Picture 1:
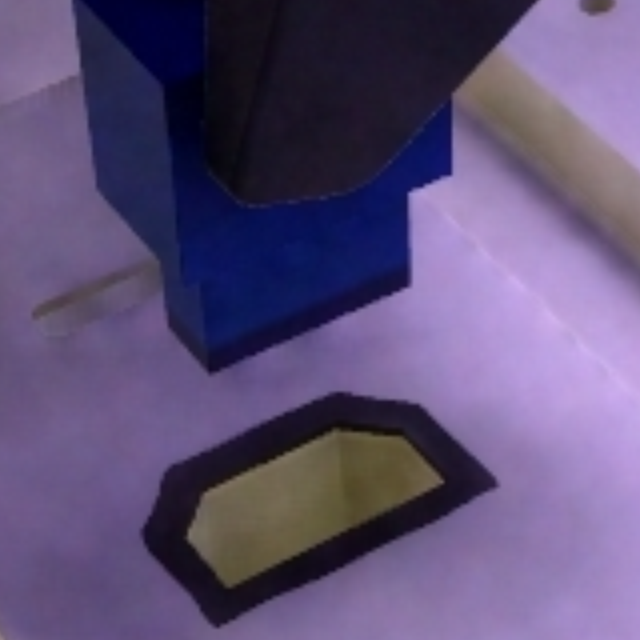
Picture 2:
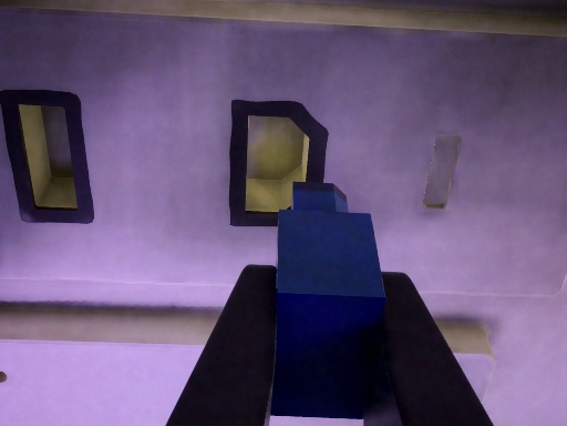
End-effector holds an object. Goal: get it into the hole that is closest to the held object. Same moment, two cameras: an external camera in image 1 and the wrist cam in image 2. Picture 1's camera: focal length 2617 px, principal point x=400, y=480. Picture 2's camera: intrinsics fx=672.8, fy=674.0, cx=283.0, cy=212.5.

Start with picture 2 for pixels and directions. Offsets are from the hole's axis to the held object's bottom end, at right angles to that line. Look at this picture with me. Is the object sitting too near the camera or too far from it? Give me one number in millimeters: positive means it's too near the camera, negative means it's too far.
-3.5 mm
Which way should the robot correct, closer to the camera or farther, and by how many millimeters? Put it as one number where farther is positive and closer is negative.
-3.5 mm
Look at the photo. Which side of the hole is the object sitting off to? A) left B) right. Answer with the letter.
B
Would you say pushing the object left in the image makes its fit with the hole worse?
No
